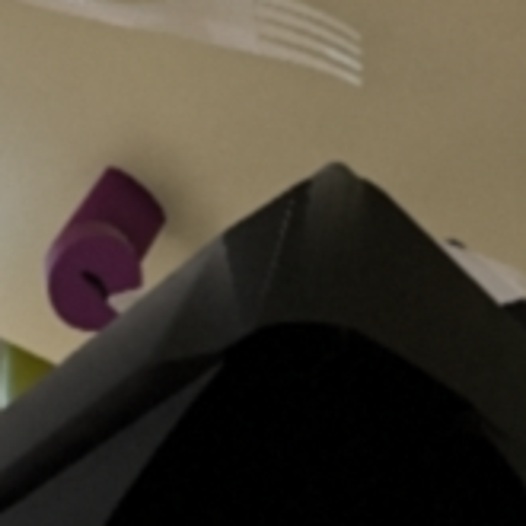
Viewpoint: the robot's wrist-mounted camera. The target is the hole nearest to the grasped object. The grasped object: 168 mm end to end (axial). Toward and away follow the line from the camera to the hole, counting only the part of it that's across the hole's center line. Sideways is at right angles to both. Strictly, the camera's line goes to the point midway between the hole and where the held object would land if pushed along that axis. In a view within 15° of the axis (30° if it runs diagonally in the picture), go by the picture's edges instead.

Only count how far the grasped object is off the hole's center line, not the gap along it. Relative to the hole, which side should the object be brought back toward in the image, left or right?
Left
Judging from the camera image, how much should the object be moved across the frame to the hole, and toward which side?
3.0 mm toward the left
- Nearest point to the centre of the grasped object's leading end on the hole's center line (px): [107, 312]
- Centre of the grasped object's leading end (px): [118, 311]
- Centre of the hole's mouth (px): [96, 283]
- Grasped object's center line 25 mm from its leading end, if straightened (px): [135, 350]
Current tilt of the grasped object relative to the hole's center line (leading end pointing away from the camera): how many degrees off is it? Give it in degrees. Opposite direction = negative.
21
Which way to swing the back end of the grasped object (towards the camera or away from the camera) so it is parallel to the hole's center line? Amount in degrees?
21° away
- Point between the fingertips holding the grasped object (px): [361, 233]
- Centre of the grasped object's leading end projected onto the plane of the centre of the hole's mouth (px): [106, 283]
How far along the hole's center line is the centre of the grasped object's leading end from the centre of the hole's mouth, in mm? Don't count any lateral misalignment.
Unclear from this far: roughly 18 to 44 mm. A closer look would settle it.
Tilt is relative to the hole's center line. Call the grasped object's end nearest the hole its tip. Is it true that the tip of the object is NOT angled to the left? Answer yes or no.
no
